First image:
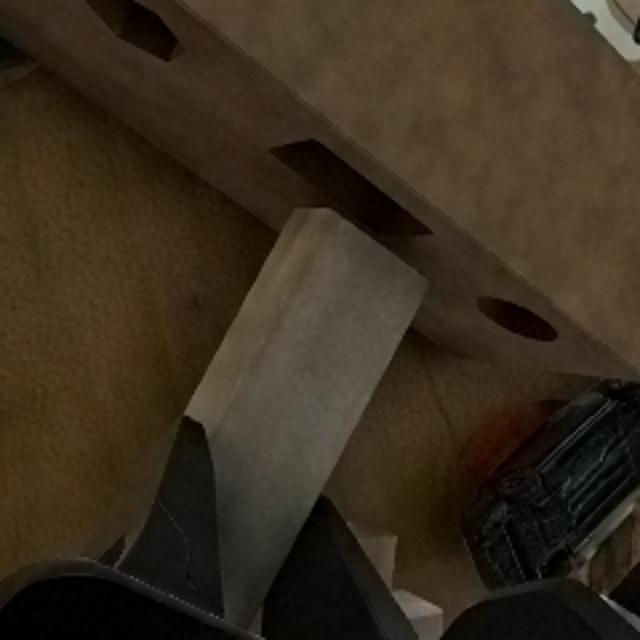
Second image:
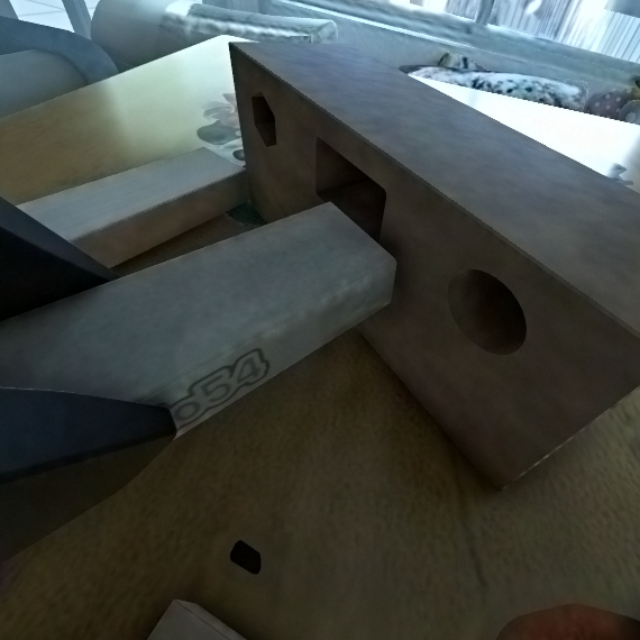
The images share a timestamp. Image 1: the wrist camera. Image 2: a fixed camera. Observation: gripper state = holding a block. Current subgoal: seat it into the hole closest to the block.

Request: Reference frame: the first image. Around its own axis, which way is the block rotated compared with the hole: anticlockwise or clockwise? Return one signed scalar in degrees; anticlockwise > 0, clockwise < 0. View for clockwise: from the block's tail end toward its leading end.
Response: 1
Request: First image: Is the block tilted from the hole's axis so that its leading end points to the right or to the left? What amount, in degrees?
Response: 1° right
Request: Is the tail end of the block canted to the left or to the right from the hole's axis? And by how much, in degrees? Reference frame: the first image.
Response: 1° left
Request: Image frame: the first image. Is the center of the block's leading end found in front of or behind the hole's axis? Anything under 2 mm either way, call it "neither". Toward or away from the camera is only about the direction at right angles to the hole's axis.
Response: Behind
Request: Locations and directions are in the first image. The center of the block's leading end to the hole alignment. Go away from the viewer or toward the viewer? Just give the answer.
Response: Toward
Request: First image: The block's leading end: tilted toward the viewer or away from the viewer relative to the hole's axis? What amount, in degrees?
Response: 3° toward
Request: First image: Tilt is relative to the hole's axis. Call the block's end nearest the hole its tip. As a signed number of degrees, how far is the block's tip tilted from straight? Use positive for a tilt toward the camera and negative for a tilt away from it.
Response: +3°
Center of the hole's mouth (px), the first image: (351, 192)
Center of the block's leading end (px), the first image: (363, 245)
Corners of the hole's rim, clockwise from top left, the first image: (265, 149), (314, 137), (437, 234), (381, 237)
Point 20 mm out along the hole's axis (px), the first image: (296, 298)
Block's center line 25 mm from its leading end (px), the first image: (297, 369)
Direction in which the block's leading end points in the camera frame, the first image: [0.47, -0.88, 0.05]
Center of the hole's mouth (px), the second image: (346, 192)
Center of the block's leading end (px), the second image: (359, 251)
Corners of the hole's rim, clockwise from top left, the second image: (316, 134), (387, 191), (377, 251), (315, 193)
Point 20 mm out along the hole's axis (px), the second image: (263, 217)
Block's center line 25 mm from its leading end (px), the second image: (254, 302)
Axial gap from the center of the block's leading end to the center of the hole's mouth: 3.1 mm
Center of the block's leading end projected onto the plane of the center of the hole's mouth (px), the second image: (370, 246)
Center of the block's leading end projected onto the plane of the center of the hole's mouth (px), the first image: (370, 230)
